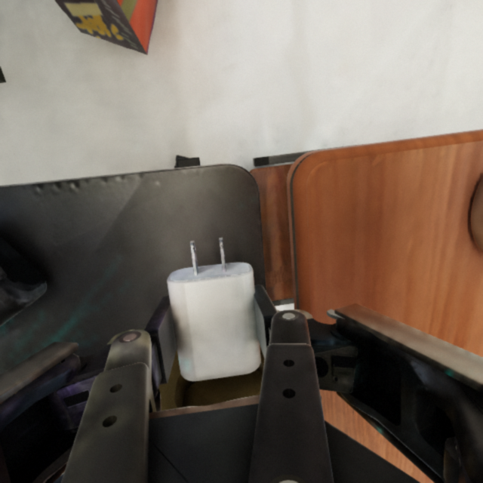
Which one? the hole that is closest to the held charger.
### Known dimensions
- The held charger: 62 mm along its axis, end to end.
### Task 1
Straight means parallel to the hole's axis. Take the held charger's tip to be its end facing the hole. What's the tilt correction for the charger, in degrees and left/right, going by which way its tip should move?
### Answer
8° right
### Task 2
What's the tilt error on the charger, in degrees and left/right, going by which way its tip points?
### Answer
8° left
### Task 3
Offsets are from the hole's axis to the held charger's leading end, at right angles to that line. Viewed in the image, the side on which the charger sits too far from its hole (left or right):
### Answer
Right
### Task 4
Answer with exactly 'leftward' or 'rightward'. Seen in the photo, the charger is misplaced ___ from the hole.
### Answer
rightward
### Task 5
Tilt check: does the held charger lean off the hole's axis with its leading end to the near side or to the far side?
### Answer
Near side
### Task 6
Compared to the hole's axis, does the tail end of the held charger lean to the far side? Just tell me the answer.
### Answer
Yes
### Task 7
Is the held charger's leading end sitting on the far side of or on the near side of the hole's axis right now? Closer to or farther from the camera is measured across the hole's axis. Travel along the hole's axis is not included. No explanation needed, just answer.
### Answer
Far side
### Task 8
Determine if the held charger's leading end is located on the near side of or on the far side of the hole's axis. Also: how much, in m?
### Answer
Far side, 0.0052 m
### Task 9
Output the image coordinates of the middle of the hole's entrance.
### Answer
(219, 379)
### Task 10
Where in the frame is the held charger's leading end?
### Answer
(221, 362)
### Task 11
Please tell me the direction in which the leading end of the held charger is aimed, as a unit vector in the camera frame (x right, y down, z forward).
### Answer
[0.09, 0.98, 0.18]
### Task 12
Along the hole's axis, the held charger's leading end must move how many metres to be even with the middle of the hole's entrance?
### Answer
0.0043 m
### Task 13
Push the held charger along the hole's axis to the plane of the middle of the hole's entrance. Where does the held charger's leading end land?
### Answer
(223, 369)
